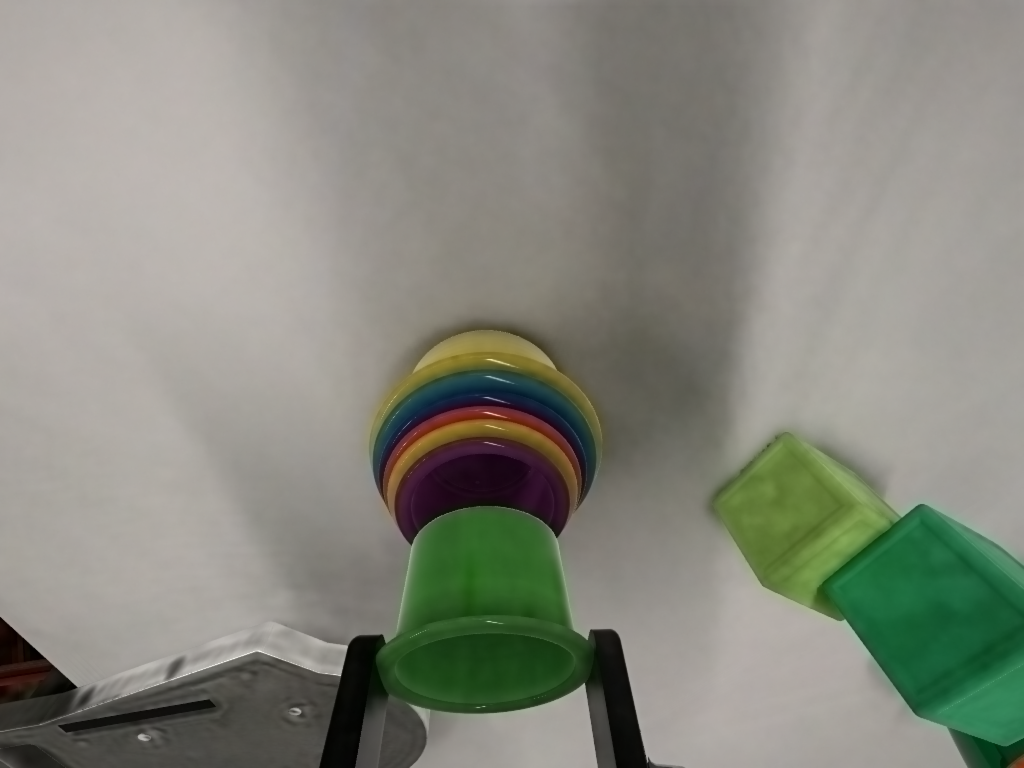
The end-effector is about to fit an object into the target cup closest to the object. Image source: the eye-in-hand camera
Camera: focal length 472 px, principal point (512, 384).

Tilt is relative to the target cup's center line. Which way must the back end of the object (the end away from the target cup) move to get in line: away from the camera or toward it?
Toward it
